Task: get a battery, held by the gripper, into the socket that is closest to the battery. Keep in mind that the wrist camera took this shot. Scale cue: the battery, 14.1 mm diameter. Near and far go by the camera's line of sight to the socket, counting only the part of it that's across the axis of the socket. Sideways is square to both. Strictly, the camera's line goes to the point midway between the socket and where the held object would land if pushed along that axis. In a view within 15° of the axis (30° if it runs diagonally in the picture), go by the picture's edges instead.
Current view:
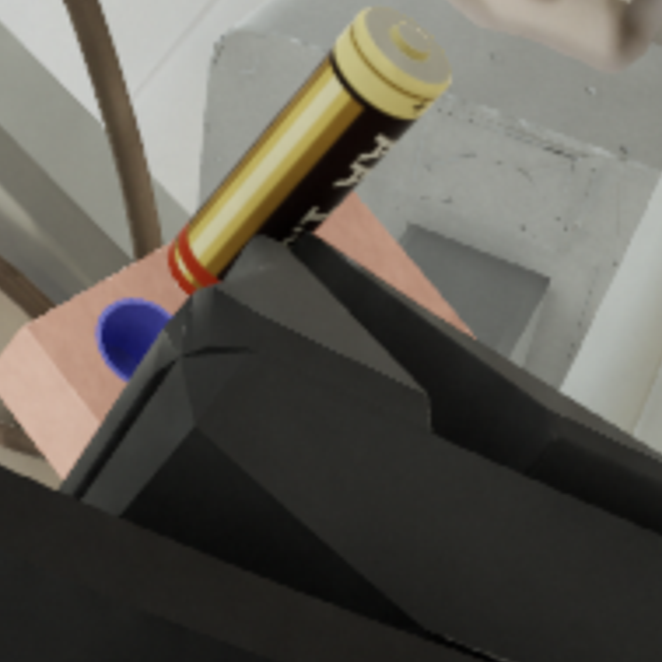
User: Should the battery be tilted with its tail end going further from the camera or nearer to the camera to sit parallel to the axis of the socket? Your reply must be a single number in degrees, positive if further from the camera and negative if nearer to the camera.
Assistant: -7
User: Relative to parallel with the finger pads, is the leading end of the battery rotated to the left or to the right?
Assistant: left
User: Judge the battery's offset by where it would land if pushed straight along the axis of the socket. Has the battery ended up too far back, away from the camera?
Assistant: No
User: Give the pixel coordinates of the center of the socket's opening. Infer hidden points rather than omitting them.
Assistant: (143, 343)
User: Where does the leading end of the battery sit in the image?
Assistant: (207, 275)
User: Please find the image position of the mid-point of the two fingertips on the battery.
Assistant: (265, 274)
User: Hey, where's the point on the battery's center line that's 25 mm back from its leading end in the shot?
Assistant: (302, 166)
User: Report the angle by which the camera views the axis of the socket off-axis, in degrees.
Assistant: 38
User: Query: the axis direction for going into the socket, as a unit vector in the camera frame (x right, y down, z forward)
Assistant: [-0.49, 0.58, 0.65]
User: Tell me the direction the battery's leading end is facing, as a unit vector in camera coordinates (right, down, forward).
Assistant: [-0.53, 0.65, 0.55]
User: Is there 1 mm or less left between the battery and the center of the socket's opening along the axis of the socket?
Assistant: no
